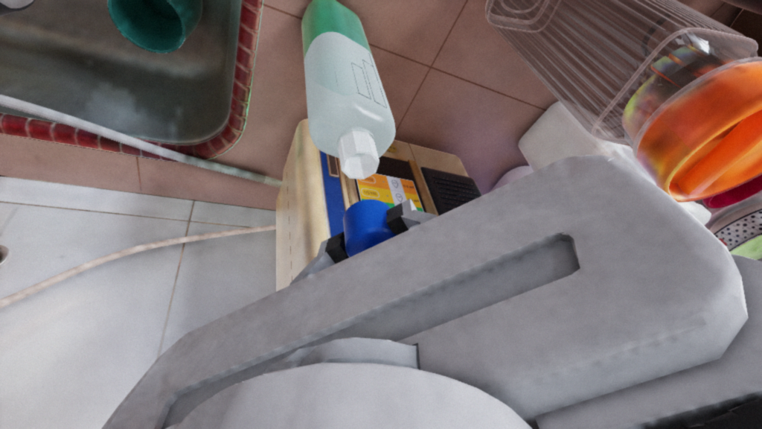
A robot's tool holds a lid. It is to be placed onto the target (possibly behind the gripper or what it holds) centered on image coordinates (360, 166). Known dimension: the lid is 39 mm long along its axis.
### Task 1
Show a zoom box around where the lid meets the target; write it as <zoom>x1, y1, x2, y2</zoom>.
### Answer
<zoom>260, 120, 420, 280</zoom>
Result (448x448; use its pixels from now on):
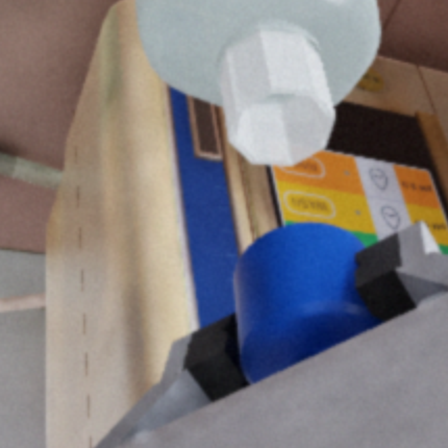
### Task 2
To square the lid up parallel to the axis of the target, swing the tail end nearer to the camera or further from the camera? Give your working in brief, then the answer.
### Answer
Leading end at (303, 274)
20 mm back along its center line: (315, 343)
If it were straight, that would be at (319, 354)
The difference has a component of 9.6 px nearer to the camera
At about 2.82 px/mm, that's 9.6 / 2.82 = 3.4 mm
Its tail end leans asin(3.4 / 20) = 10° that way, so its leading end points further from the camera
Final answer: further
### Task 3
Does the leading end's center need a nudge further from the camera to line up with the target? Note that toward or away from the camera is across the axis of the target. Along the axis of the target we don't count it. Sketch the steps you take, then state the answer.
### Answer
Leading end at (303, 274), target at (282, 128)
Gap along the axis ≈ 30.2 mm
Pushed straight on, it lands at (282, 171)
Its miss has a component of 41.7 px further from the camera
Scale that way ≈ 3.23 px/mm
Offset = 41.7 / 3.23 = 12.9 mm
Final answer: no
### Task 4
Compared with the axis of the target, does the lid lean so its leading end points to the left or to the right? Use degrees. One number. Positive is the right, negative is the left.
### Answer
1
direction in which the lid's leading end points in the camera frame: [-0.14, -0.66, 0.74]
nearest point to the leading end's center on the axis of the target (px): (303, 233)
